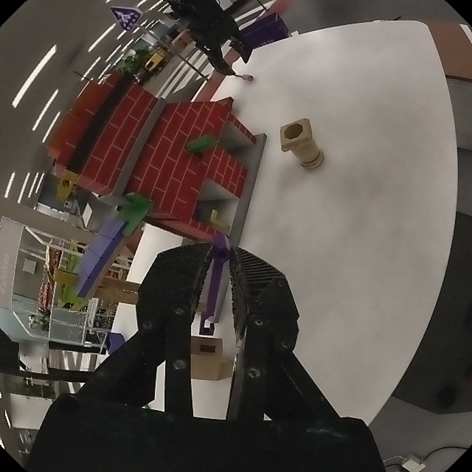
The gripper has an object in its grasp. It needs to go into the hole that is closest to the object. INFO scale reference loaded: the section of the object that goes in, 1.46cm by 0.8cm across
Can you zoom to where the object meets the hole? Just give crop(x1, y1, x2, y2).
crop(160, 270, 260, 370)
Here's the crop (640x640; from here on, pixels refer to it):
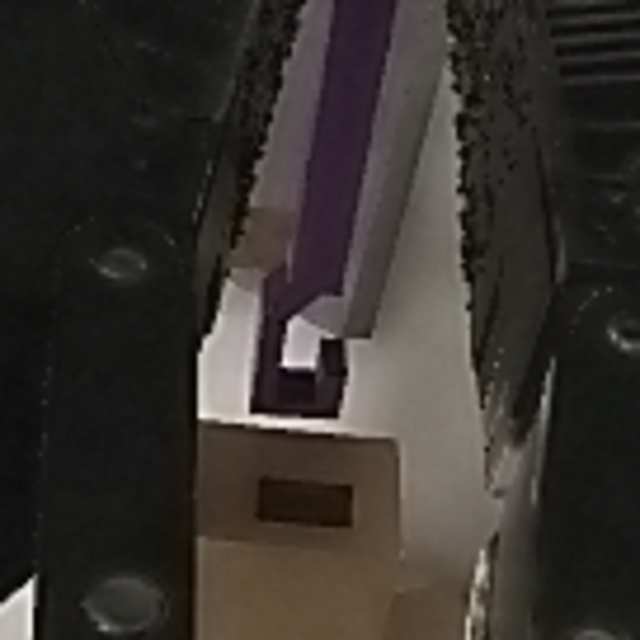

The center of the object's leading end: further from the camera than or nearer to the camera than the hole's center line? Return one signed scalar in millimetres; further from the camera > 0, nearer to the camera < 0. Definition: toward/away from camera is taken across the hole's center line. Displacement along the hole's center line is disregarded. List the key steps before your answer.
Leading end at (293, 400), hole at (305, 502)
Gap along the axis ≈ 14.0 mm
Pushed straight in, it lands at (285, 450)
Its miss has a component of 48.1 px further from the camera
Scale that way ≈ 4.55 px/mm
Offset = 48.1 / 4.55 = 10.6 mm
Answer: 10.6

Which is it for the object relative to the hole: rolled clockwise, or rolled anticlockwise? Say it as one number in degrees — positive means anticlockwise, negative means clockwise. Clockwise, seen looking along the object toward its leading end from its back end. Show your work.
Across its leading end, its midline runs from (248, 397) to (337, 402)
Matched to the hole, that would run from (248, 395) to (337, 404)
So it's rolled about 4° anticlockwise
Answer: 4

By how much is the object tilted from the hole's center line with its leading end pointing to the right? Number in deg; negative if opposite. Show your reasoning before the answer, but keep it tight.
Leading end at (293, 400)
50 mm back along its center line: (329, 181)
If it were straight, that would be at (327, 175)
The difference has a component of 3.7 px to the right
At about 7.08 px/mm, that's 3.7 / 7.08 = 0.5 mm
Its back end leans asin(0.5 / 50) = 1° that way, so its leading end points to the left
Answer: -1

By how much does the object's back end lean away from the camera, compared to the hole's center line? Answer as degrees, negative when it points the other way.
-1

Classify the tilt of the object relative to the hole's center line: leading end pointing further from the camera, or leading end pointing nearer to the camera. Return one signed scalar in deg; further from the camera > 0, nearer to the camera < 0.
1
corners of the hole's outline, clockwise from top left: (258, 476), (353, 485), (353, 529), (255, 520)
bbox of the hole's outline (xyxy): [255, 476, 353, 529]
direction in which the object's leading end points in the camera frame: [-0.19, 0.89, 0.41]
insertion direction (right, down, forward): [-0.18, 0.90, 0.39]
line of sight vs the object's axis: 39°
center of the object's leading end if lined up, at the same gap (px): (313, 453)
